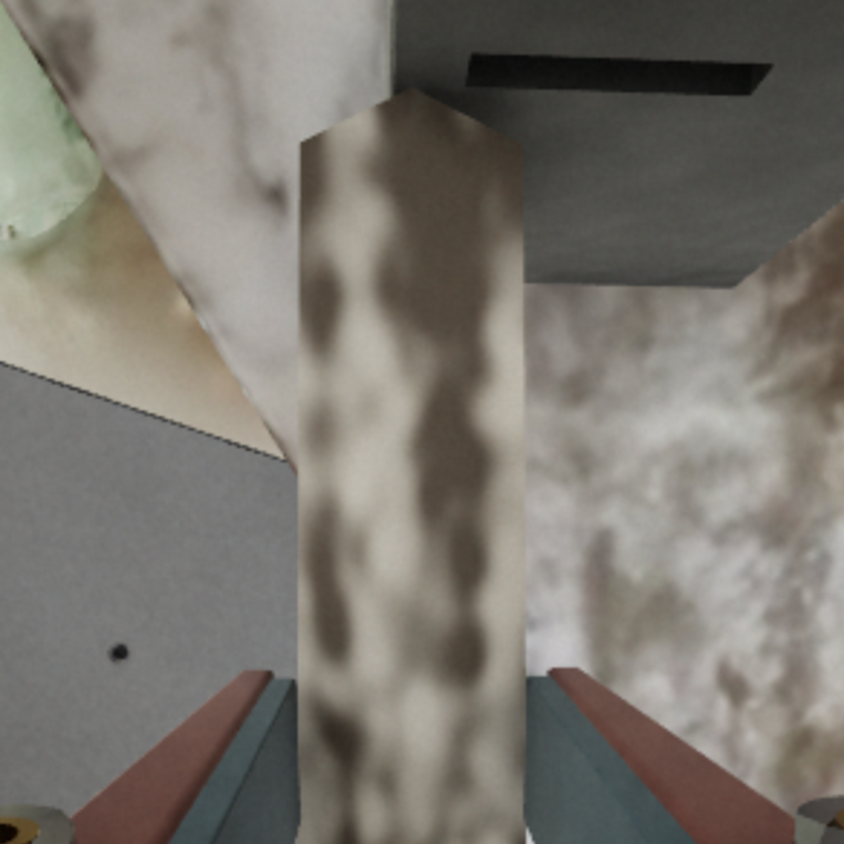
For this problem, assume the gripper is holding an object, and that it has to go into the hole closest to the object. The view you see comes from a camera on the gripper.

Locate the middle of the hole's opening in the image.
(615, 75)
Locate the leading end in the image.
(411, 90)
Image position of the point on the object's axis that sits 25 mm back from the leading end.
(411, 350)
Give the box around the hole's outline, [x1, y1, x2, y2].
[464, 53, 775, 96]
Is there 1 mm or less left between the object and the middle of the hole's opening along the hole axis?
Yes
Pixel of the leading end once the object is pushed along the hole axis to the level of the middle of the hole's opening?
(411, 88)
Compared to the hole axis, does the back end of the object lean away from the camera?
Yes
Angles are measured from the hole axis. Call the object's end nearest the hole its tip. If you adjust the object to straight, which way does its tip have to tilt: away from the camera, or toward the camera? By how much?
Away from the camera, 4.7 degrees
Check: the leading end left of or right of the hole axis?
Left
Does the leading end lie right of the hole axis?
No
